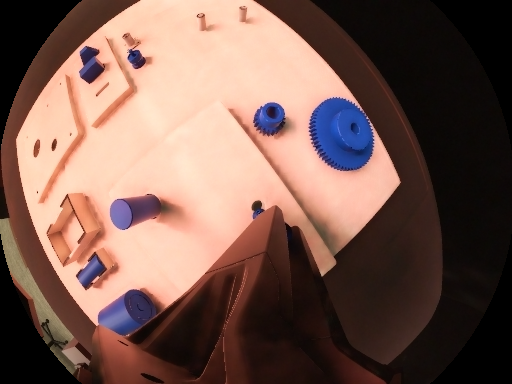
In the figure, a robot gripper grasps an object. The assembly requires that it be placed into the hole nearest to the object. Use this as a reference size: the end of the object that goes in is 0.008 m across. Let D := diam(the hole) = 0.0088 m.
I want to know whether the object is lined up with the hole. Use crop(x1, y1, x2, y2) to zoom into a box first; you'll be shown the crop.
crop(210, 160, 310, 260)
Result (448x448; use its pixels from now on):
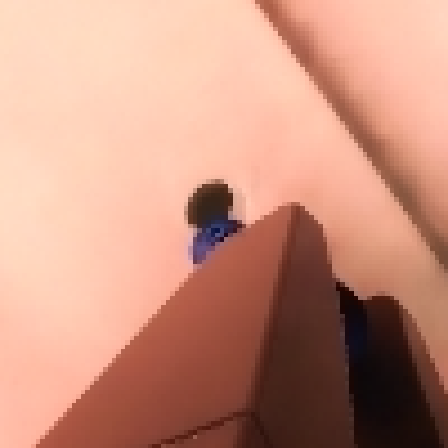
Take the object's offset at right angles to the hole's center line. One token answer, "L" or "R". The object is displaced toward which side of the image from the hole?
L
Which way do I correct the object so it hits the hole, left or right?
right
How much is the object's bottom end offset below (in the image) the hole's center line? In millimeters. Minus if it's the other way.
+2
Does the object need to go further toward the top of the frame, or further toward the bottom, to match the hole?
Further toward the top
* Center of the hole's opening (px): (217, 212)
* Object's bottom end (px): (220, 246)
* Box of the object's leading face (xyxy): [189, 215, 250, 276]
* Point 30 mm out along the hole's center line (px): (256, 246)
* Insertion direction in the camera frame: [-0.12, -0.04, 0.99]
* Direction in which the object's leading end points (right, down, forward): [-0.29, -0.21, 0.93]
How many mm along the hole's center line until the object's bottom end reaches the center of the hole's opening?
Can't tell exactly from nearly end-on: about 12 to 25 mm. A look from the side would help.
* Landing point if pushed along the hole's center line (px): (206, 229)
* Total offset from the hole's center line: 3 mm
